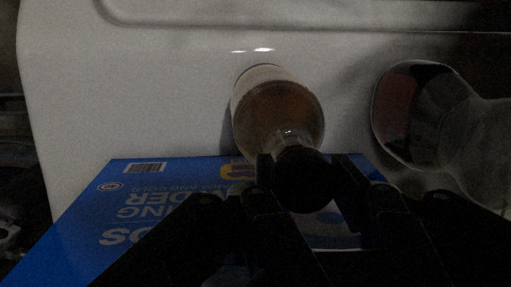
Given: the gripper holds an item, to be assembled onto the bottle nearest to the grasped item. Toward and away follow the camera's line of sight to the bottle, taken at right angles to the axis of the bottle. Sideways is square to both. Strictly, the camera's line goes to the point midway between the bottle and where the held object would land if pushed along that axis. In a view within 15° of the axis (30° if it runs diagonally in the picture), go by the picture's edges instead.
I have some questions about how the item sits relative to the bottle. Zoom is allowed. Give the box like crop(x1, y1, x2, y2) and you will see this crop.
crop(250, 110, 360, 220)
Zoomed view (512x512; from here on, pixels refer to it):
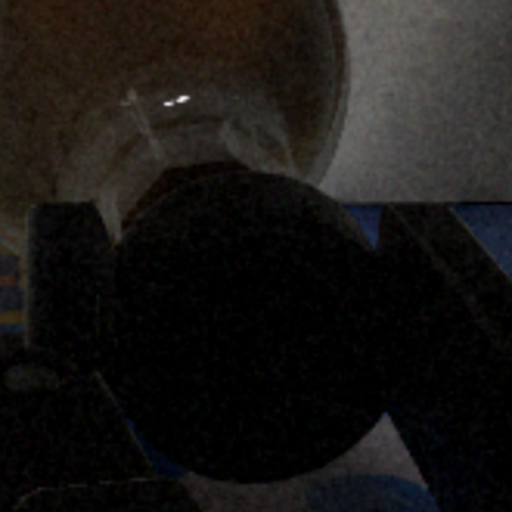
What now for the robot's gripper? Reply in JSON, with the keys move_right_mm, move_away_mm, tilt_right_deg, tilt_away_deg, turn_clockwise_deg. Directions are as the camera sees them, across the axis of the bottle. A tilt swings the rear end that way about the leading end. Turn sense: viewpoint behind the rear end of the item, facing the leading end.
{"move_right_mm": -0.3, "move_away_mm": 2.2, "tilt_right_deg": 0, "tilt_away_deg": 2, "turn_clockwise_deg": 0}
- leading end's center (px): (238, 304)
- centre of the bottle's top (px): (208, 243)
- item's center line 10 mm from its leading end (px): (256, 344)
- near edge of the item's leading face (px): (185, 182)
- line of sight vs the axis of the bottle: 25°
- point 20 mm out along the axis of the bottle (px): (241, 316)
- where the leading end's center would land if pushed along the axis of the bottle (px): (204, 226)
